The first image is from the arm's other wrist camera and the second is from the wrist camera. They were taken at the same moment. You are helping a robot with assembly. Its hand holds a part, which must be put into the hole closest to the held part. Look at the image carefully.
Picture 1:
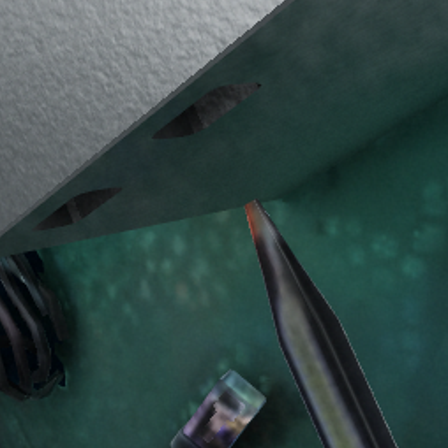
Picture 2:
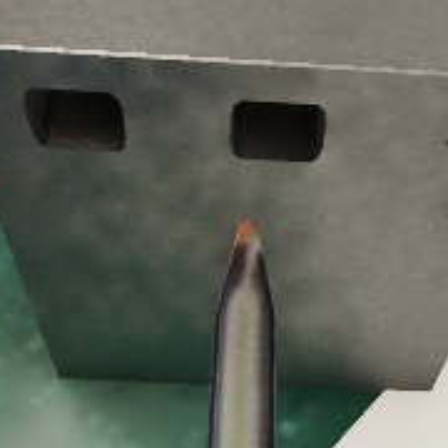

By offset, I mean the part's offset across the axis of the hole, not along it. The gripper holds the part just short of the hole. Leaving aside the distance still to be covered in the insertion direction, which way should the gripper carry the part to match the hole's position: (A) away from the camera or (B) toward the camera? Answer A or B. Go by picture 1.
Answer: B

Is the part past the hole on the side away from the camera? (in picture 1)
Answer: Yes

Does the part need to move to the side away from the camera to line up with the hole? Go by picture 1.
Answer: No

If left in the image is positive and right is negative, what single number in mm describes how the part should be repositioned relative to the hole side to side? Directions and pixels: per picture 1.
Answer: +0.8 mm
